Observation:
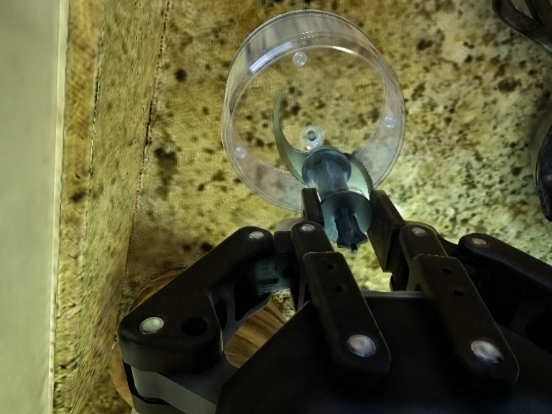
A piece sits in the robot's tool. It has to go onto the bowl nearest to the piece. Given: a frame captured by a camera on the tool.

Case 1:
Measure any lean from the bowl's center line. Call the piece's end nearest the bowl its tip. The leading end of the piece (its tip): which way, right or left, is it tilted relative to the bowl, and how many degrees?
Left, 2.7°
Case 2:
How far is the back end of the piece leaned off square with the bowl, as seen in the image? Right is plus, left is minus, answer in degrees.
2.7°
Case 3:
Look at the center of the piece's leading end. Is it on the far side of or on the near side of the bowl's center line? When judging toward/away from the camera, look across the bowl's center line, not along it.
far side
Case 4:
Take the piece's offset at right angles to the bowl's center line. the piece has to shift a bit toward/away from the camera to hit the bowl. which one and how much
toward, 15.5 mm
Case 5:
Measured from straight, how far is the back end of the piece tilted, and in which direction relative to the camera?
5.0°, away from the camera
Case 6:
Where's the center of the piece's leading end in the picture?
(324, 164)
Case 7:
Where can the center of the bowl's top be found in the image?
(314, 137)
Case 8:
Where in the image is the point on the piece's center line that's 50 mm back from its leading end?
(339, 211)
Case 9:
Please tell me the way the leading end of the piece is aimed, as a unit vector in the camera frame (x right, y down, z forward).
[-0.03, -0.54, 0.84]
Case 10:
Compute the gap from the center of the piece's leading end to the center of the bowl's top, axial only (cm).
0.61 cm
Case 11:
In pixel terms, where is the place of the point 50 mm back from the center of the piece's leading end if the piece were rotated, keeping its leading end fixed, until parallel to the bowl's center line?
(332, 204)
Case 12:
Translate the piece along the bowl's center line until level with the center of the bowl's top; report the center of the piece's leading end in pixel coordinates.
(323, 161)
